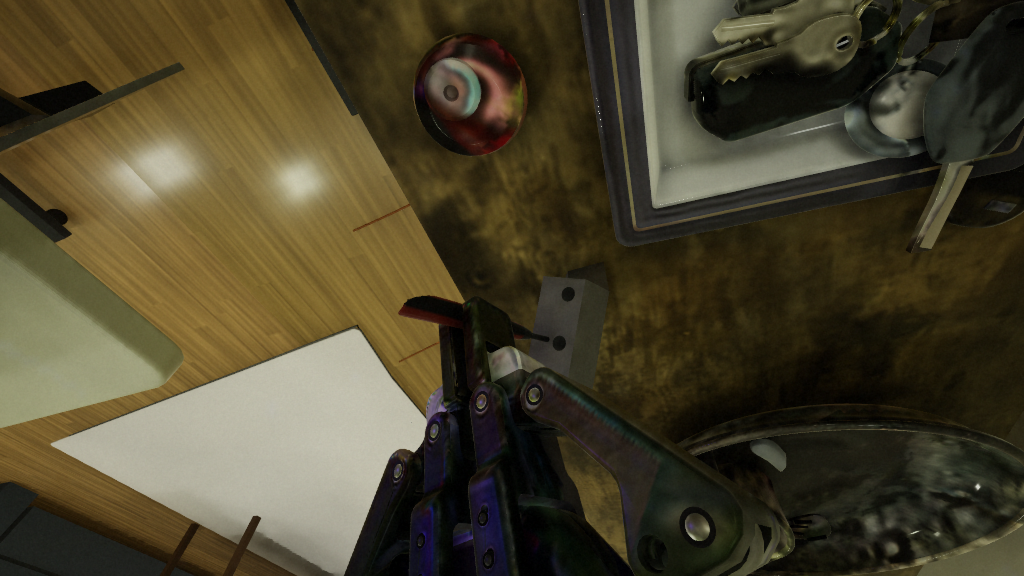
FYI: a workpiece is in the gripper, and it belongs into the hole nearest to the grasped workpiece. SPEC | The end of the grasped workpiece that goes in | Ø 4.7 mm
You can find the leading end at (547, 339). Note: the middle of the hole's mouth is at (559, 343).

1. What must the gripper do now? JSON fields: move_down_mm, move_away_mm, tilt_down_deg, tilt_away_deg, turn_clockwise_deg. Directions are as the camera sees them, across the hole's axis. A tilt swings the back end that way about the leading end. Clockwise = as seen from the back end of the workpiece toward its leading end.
{"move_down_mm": 0.6, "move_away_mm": -7.0, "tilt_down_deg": 1, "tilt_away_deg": 0, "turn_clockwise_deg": 0}
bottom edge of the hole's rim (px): (557, 350)
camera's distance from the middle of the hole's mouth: 20.0 cm
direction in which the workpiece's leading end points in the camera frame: [0.58, 0.22, 0.78]
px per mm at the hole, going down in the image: 2.1
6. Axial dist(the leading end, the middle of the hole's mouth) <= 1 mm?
yes
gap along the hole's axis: 0.0 mm
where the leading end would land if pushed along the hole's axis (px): (547, 339)
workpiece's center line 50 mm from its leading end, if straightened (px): (480, 325)
